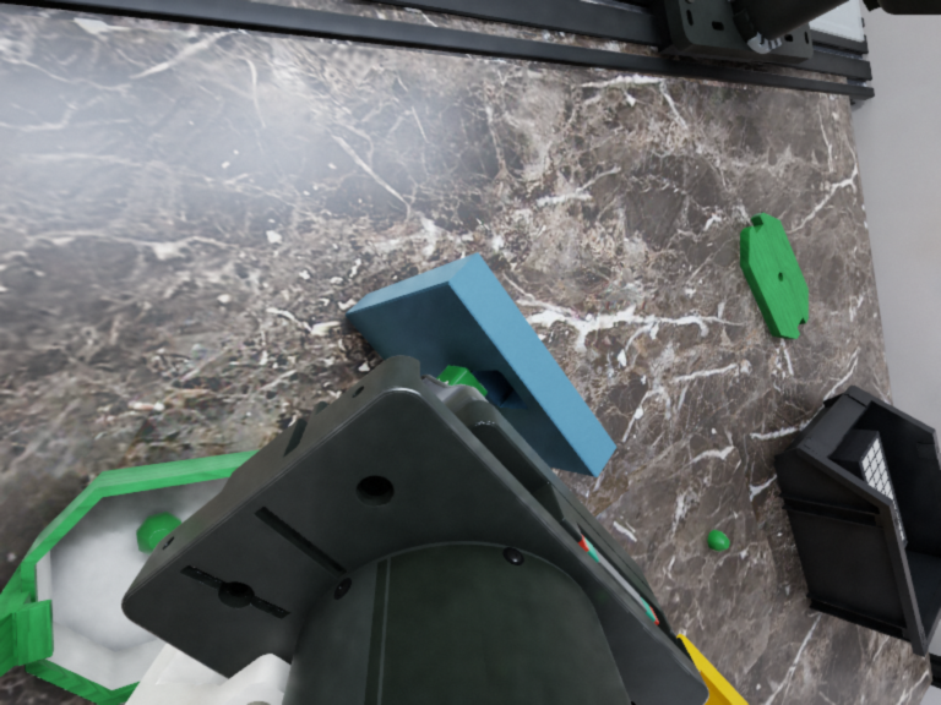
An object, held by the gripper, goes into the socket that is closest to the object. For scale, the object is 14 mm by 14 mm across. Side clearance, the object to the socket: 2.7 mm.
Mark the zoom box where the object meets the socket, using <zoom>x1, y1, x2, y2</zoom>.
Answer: <zoom>400, 290, 570, 460</zoom>
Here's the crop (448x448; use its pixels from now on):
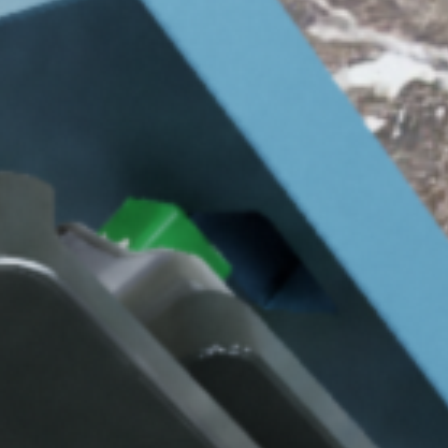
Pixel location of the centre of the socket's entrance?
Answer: (260, 262)
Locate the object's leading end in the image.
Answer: (182, 230)
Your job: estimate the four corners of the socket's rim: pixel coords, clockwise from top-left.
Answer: (182, 212), (263, 210), (343, 314), (258, 308)
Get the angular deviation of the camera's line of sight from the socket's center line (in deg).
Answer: 66
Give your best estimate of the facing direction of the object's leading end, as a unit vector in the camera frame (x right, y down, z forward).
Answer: [0.63, -0.71, 0.30]
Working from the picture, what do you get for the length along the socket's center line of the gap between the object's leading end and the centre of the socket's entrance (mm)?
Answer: 2.7
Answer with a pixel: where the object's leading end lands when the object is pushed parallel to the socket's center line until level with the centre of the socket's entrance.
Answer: (194, 217)
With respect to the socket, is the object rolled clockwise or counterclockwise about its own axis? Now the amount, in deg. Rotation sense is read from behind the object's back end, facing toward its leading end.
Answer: 1 degree clockwise
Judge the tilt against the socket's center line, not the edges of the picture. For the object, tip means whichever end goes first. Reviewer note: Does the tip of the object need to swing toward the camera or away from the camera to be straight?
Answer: The tip needs to swing 8° away from the camera.
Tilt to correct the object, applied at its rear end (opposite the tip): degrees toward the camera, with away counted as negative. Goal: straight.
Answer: 8°
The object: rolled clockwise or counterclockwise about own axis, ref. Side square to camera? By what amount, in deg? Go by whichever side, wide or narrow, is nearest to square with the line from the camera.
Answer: 25 degrees clockwise
